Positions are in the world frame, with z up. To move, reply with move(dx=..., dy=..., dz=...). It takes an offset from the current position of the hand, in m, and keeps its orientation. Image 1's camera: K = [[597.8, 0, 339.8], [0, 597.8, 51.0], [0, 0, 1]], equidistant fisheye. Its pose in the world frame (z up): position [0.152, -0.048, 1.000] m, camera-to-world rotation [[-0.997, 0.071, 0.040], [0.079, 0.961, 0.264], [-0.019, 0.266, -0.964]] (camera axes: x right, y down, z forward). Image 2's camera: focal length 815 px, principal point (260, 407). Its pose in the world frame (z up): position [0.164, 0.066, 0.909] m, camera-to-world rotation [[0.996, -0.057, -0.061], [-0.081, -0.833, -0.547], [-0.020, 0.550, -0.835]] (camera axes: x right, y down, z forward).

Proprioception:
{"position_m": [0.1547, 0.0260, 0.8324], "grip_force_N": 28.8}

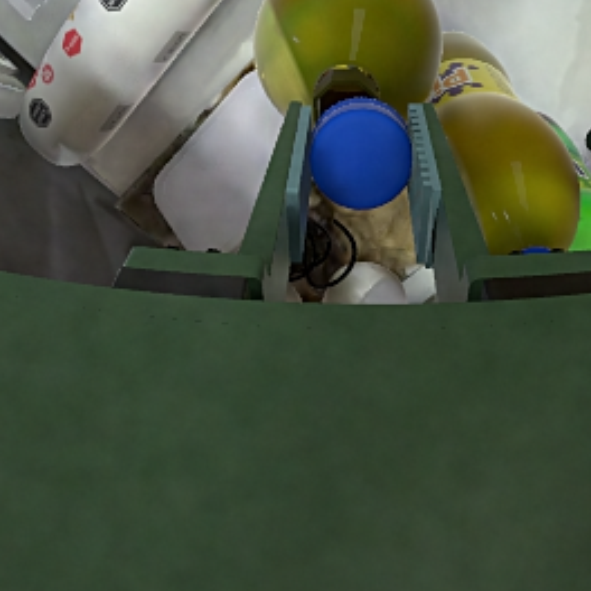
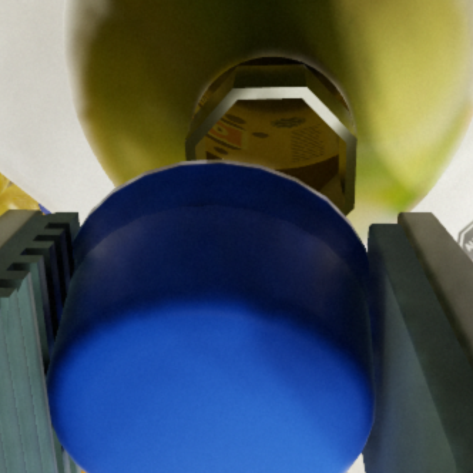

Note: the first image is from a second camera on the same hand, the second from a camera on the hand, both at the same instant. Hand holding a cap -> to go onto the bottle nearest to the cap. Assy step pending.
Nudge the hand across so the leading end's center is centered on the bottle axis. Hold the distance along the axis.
move(dx=0.0048, dy=0.0010, dz=0.0000)
